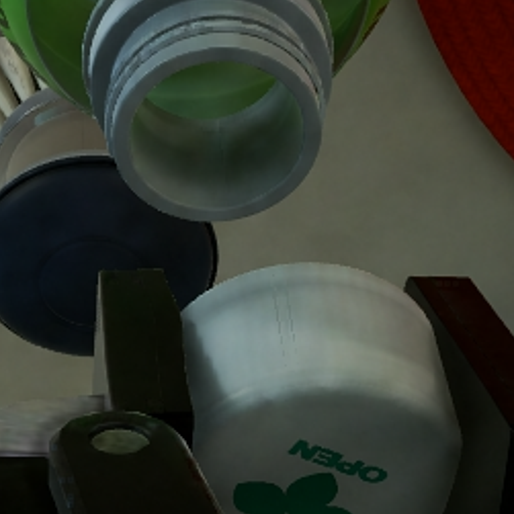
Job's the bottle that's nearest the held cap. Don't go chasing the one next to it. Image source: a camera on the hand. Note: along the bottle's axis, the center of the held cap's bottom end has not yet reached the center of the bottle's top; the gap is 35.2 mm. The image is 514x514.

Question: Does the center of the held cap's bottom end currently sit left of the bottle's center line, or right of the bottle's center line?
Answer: right
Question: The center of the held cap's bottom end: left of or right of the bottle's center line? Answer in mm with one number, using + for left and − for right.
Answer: -5.0
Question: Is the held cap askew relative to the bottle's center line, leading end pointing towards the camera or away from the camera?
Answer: towards
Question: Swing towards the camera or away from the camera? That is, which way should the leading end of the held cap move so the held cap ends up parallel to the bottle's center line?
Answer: away
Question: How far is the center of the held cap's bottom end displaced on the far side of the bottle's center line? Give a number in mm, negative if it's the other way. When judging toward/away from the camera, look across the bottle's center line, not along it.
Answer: +6.3
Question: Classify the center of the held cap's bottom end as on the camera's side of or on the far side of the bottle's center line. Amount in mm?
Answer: far side, 6.3 mm
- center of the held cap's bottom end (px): (291, 363)
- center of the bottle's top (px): (216, 139)
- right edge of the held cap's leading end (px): (435, 342)
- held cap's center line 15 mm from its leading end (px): (311, 471)
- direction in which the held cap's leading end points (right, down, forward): [-0.01, -0.68, 0.73]
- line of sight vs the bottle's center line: 33°
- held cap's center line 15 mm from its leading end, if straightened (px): (306, 463)
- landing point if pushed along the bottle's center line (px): (263, 176)
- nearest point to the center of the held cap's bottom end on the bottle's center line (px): (237, 323)
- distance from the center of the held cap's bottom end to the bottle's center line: 8.0 mm
